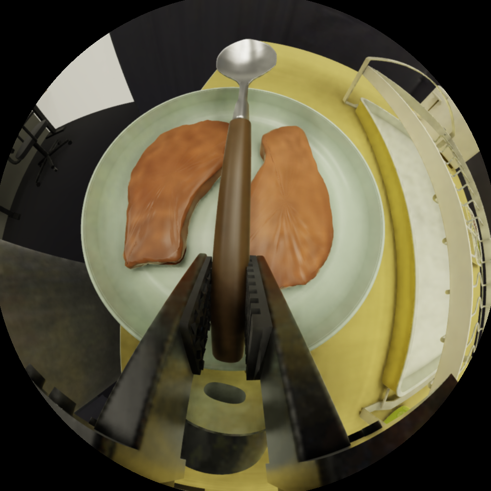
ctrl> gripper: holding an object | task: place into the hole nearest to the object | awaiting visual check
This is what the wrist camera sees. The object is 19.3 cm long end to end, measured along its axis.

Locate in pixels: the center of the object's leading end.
(228, 358)
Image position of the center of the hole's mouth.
(225, 392)
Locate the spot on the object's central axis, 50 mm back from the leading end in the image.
(231, 238)
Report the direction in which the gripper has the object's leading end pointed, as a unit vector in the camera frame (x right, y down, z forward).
[-0.05, 1.00, -0.02]
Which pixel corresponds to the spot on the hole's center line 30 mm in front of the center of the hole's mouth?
(240, 333)
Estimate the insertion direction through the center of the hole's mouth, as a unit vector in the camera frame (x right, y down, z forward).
[-0.22, 0.95, -0.24]
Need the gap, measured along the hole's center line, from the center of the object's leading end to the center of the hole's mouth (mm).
16.6 mm
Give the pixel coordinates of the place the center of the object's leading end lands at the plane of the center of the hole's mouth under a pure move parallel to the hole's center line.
(220, 388)
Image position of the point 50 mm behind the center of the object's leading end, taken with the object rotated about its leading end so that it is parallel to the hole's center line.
(254, 245)
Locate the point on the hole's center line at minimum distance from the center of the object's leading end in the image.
(233, 362)
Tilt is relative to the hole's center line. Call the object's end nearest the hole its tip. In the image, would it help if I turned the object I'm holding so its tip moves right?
No
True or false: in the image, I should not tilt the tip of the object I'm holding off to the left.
False
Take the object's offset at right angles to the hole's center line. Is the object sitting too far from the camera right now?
Yes
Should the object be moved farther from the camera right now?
No
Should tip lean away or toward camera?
toward
